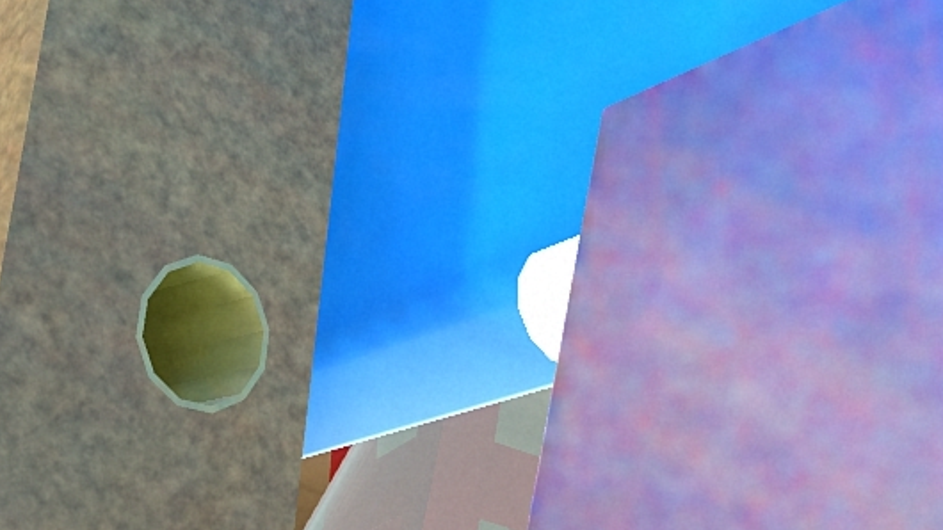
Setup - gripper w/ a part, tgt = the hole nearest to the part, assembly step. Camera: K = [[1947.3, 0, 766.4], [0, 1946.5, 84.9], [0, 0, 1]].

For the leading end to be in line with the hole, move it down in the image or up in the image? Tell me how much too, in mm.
Up, 2.9 mm
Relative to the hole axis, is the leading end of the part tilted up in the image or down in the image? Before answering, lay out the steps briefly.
Leading end at (562, 306)
10 mm back along its center line: (706, 252)
If it were straight, that would be at (710, 274)
The difference has a component of 21.4 px up in the image
At about 20.56 px/mm, that's 21.4 / 20.56 = 1.0 mm
Its back end leans asin(1.0 / 10) = 6° that way, so its leading end points down in the image
Answer: Down
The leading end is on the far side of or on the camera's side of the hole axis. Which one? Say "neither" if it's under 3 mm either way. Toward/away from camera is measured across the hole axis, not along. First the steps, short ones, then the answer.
Leading end at (562, 306), hole at (204, 333)
Gap along the axis ≈ 23.3 mm
Pushed straight in, it lands at (276, 368)
Its miss has a component of 63.0 px away from the camera
Scale that way ≈ 14.22 px/mm
Offset = 63.0 / 14.22 = 4.4 mm
Answer: Far side
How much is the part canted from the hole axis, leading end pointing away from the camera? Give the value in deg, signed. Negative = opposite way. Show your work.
Leading end at (562, 306)
10 mm back along its center line: (706, 252)
If it were straight, that would be at (710, 274)
The difference has a component of 1.6 px away from the camera
At about 12.82 px/mm, that's 1.6 / 12.82 = 0.1 mm
Its back end leans asin(0.1 / 10) = 1° that way, so its leading end points towards the camera
Answer: -1
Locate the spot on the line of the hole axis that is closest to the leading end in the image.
(490, 263)
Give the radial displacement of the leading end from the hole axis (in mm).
5.3 mm
